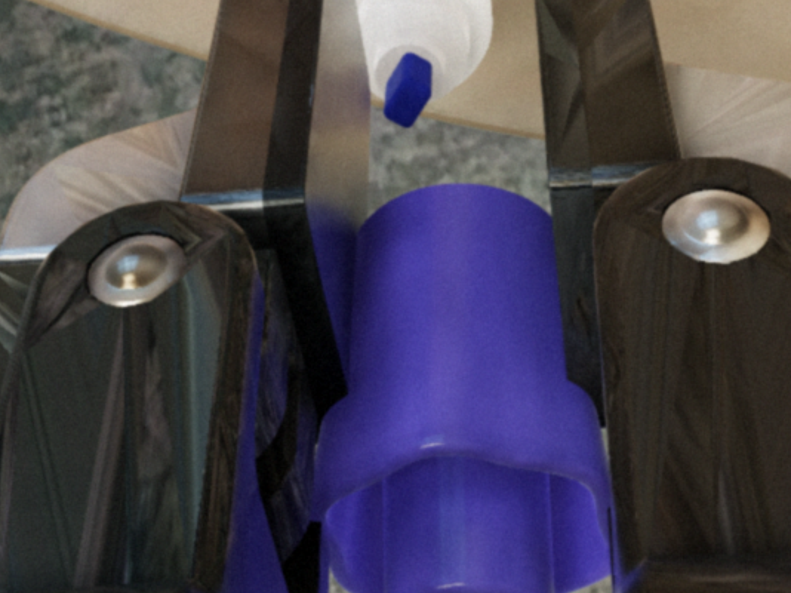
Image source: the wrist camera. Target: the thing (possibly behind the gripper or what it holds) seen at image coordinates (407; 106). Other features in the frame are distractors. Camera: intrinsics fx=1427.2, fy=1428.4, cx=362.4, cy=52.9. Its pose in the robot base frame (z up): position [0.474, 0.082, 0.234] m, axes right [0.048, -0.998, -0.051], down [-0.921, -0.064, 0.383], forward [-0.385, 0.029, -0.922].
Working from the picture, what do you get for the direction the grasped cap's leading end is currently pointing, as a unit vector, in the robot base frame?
[0.30, 0.03, -0.95]
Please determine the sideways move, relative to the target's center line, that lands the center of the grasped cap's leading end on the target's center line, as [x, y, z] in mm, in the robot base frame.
[-3.1, 4.3, 0.0]
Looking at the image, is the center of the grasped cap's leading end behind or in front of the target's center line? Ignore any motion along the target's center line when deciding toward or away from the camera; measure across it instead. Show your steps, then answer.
Leading end at [459, 257], target at [407, 106]
Gap along the axis ≈ 32.4 mm
Pushed straight on, it lands at [455, 78]
Its miss has a component of 28.0 px toward the viewer
Scale that way ≈ 9.74 px/mm
Offset = 28.0 / 9.74 = 2.9 mm
=> in front
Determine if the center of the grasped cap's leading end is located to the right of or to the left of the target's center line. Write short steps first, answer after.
Leading end at [459, 257], target at [407, 106]
Gap along the axis ≈ 32.4 mm
Pushed straight on, it lands at [455, 78]
Its miss has a component of 47.5 px to the right
Scale that way ≈ 10.67 px/mm
Offset = 47.5 / 10.67 = 4.5 mm
=> right
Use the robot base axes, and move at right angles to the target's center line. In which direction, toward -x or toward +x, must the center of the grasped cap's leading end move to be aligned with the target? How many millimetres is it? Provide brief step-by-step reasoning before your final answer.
Move to the right ≈ -4.5 mm, along [0.05, -1.00, 0.00]
Move away from the viewer ≈ 2.9 mm, along [-1.00, -0.05, 0.00]
x: -4.5 × 0.05 + 2.9 × -1.0 = -3.1 mm
=> -x, 3.1 mm
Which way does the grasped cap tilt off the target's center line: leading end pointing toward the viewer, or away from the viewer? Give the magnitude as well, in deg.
toward, 18°
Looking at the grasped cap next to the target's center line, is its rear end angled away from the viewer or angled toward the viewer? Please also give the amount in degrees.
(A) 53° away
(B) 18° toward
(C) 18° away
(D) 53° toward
C
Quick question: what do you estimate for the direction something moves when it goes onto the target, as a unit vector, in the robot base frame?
[0.00, 0.00, -1.00]
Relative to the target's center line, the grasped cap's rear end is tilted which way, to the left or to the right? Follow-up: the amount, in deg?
right, 1°
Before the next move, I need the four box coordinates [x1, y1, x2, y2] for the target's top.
[379, 78, 435, 133]
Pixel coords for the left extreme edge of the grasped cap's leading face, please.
[350, 256]
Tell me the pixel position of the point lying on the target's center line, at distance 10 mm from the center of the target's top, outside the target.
[404, 153]
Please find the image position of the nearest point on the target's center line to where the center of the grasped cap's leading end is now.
[397, 290]
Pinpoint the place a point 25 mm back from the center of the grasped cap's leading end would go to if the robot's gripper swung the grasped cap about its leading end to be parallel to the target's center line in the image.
[463, 486]
